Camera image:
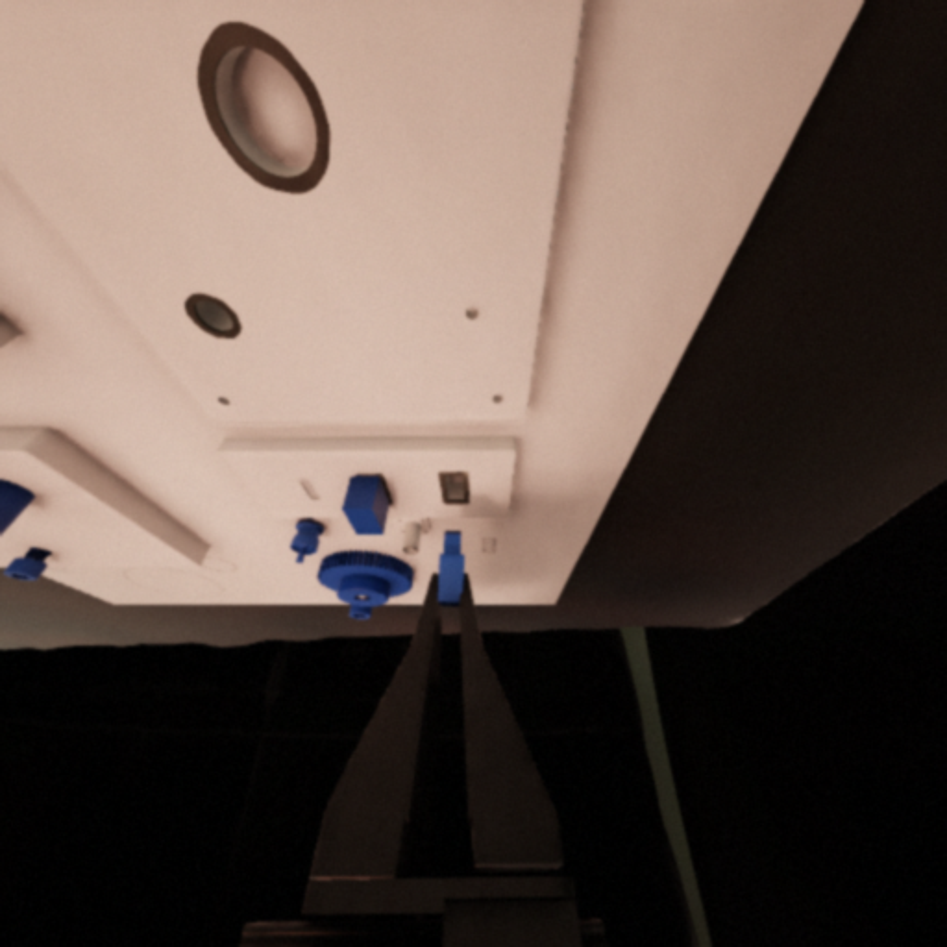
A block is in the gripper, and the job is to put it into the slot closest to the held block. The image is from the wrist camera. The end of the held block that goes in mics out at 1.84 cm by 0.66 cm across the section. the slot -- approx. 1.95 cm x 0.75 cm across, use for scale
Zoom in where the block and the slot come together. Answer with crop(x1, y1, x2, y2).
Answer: crop(340, 410, 540, 610)
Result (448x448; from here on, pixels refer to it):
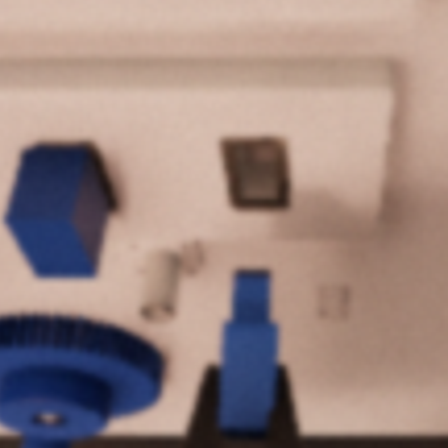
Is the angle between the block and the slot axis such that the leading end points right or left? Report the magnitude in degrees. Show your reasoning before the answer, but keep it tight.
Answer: Leading end at (250, 286)
20 mm back along its center line: (246, 397)
If it were straight, that would be at (245, 392)
The difference has a component of 1.1 px right
At about 5.82 px/mm, that's 1.1 / 5.82 = 0.2 mm
Its back end leans asin(0.2 / 20) = 1° that way, so its leading end points left
Answer: Left, 1 degree
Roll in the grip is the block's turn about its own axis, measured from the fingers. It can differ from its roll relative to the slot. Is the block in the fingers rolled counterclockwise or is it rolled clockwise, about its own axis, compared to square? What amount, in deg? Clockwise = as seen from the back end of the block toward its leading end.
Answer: Clockwise, 5 degrees
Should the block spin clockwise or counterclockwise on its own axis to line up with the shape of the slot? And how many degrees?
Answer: Counterclockwise, 6 degrees
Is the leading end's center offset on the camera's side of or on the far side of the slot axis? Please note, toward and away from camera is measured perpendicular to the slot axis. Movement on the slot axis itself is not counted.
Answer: Far side
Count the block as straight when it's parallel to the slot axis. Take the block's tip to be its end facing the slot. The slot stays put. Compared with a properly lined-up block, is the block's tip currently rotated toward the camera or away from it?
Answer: The tip is rotated 8° toward the camera.
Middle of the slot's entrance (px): (257, 176)
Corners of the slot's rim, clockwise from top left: (234, 146), (274, 146), (278, 203), (241, 203)
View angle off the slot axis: 55 degrees
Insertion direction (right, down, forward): [0.00, -0.79, 0.61]
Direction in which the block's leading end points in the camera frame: [0.01, -0.87, 0.49]
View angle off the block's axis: 71 degrees
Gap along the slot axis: 21.0 mm
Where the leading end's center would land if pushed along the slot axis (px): (254, 192)
